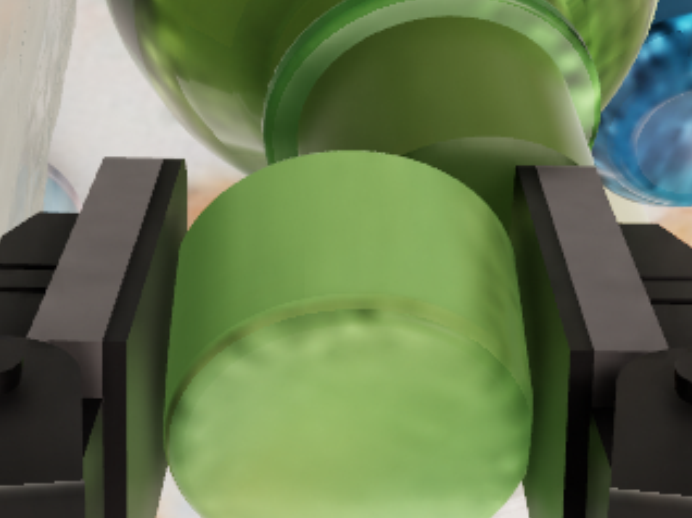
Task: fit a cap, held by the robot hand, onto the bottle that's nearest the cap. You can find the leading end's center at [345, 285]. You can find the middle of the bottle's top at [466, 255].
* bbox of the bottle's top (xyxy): [315, 137, 613, 364]
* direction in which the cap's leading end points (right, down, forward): [-0.04, -0.48, 0.88]
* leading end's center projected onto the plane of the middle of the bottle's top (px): [342, 270]
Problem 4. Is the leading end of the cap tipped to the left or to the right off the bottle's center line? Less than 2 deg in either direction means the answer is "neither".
right
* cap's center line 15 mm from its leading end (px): [350, 420]
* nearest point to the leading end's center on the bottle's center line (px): [469, 270]
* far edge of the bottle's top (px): [485, 361]
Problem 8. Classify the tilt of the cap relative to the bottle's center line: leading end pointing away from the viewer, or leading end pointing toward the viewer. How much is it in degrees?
away, 2.1 deg
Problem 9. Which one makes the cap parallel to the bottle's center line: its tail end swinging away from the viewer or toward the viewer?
away
